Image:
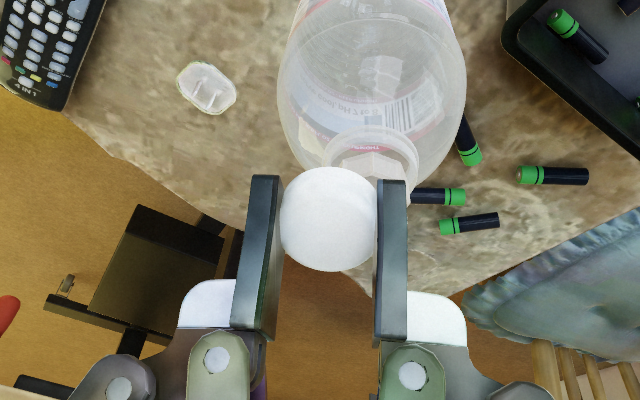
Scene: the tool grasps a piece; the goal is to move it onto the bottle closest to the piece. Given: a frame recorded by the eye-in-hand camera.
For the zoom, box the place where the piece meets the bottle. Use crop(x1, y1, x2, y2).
crop(180, 70, 460, 350)
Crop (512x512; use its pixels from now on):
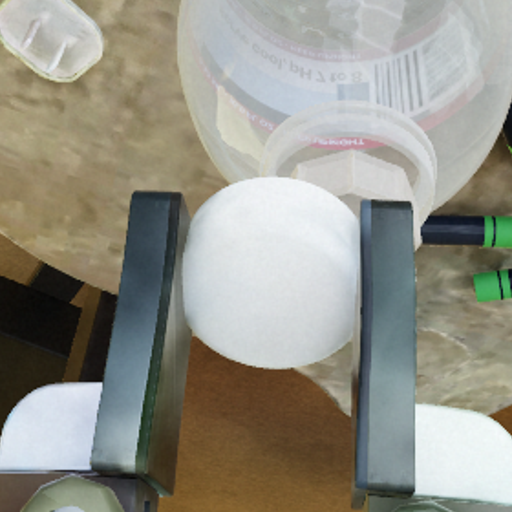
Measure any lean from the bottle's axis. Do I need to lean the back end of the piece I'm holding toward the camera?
No.
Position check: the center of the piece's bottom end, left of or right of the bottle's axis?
Left
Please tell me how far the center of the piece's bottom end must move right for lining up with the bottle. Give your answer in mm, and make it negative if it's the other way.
10
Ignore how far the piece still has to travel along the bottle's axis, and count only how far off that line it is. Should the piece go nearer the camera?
Yes
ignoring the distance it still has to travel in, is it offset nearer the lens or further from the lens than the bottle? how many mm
further from the lens, 1 mm
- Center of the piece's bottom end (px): (275, 256)
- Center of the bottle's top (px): (346, 239)
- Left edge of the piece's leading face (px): (184, 251)
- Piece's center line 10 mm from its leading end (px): (270, 298)
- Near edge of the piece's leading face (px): (276, 175)
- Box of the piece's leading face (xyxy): [185, 175, 369, 327]
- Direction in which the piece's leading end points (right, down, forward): [0.09, -0.56, 0.82]
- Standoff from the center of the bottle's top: 3 mm
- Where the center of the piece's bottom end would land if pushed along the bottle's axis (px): (277, 240)
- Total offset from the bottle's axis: 10 mm
